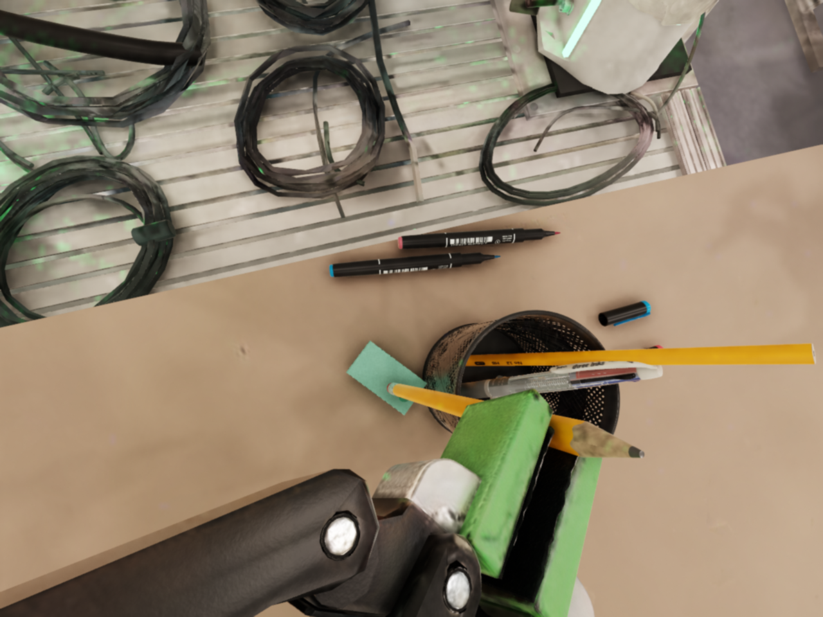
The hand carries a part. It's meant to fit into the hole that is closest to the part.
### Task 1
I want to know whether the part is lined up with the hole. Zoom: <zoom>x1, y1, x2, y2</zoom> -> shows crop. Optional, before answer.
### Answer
<zoom>330, 350, 430, 450</zoom>
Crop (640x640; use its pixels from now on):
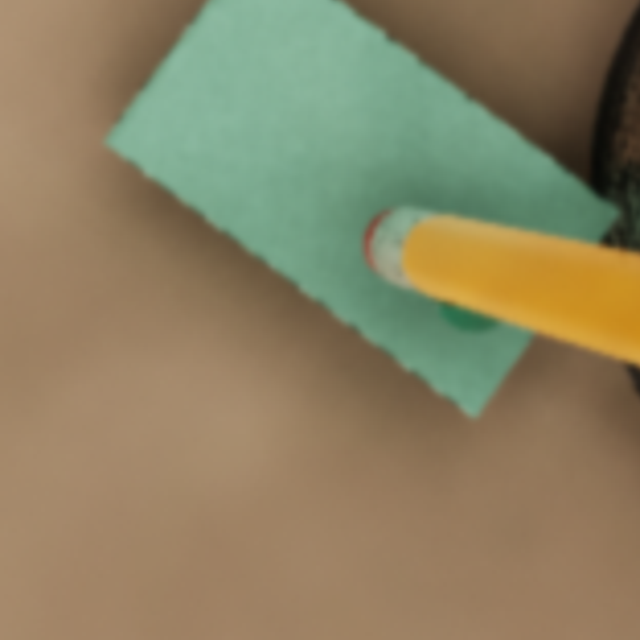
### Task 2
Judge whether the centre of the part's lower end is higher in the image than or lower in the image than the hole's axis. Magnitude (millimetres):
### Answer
Higher, 4.7 mm
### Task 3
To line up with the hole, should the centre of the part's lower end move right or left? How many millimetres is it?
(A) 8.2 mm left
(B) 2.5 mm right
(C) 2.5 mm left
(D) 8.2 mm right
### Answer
D
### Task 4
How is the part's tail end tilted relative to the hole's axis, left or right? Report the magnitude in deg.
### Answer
Right, 9 deg
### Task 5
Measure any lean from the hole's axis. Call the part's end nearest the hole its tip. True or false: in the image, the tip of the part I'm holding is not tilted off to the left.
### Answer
False
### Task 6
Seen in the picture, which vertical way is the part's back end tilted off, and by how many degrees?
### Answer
Up, 2°
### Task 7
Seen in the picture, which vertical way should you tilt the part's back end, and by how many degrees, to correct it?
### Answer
Down, 2°
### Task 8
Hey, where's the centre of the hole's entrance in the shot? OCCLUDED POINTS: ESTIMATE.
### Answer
(475, 289)
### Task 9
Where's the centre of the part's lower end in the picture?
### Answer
(395, 243)
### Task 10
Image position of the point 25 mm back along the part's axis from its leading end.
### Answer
(463, 261)
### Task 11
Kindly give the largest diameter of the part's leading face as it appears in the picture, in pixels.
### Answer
70 px
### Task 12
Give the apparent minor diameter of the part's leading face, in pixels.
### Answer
65 px
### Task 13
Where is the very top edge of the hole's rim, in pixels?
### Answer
(475, 245)
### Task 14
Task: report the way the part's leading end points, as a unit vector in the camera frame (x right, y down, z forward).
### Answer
[-0.29, 0.13, 0.95]
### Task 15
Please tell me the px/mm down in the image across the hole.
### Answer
10.4
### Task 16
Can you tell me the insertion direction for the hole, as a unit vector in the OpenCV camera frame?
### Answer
[-0.13, 0.11, 0.99]
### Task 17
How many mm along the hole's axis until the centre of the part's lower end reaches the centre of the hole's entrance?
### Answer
Can't tell exactly from nearly end-on: about 0 to 20 mm. A look from the side would help.
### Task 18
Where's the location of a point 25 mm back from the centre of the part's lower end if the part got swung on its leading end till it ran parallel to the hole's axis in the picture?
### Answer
(418, 271)
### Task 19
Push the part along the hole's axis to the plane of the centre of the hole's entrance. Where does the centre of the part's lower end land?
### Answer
(393, 241)
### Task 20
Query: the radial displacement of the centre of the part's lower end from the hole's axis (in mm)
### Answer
9.4 mm
